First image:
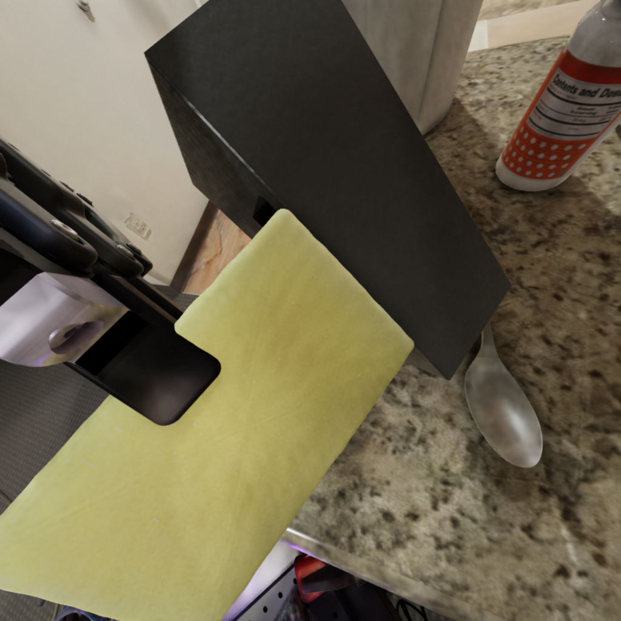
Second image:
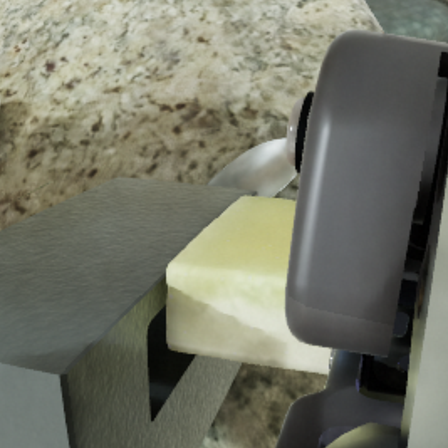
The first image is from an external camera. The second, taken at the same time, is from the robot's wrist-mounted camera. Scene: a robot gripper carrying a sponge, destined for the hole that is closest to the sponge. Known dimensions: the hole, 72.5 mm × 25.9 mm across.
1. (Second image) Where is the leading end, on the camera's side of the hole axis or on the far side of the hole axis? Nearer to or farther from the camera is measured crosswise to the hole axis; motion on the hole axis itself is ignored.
far side
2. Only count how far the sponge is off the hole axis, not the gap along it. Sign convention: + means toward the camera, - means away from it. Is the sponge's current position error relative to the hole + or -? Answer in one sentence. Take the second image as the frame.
The error is -.
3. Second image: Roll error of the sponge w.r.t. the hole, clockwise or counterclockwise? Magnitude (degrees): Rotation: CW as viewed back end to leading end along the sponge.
2 deg counterclockwise
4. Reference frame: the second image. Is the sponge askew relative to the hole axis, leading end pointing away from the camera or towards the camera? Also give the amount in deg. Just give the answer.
0 deg
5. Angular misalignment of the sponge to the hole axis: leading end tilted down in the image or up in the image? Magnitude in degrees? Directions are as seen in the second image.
0 deg
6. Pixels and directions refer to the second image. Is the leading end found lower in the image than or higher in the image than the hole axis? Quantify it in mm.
15 mm higher
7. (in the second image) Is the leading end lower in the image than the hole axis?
no
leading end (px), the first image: (346, 283)
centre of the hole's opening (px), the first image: (321, 272)
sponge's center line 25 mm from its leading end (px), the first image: (305, 334)
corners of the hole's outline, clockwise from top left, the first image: (259, 192), (390, 329), (357, 320), (252, 217)
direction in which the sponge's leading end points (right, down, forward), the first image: [0.63, -0.77, 0.15]
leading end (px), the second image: (205, 259)
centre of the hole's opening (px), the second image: (195, 314)
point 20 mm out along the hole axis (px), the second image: (265, 324)
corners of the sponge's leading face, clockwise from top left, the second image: (161, 263), (238, 193), (234, 256), (162, 350)
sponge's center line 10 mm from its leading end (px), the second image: (239, 264)
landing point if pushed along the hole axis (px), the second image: (204, 259)
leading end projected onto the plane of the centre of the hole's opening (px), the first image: (347, 282)
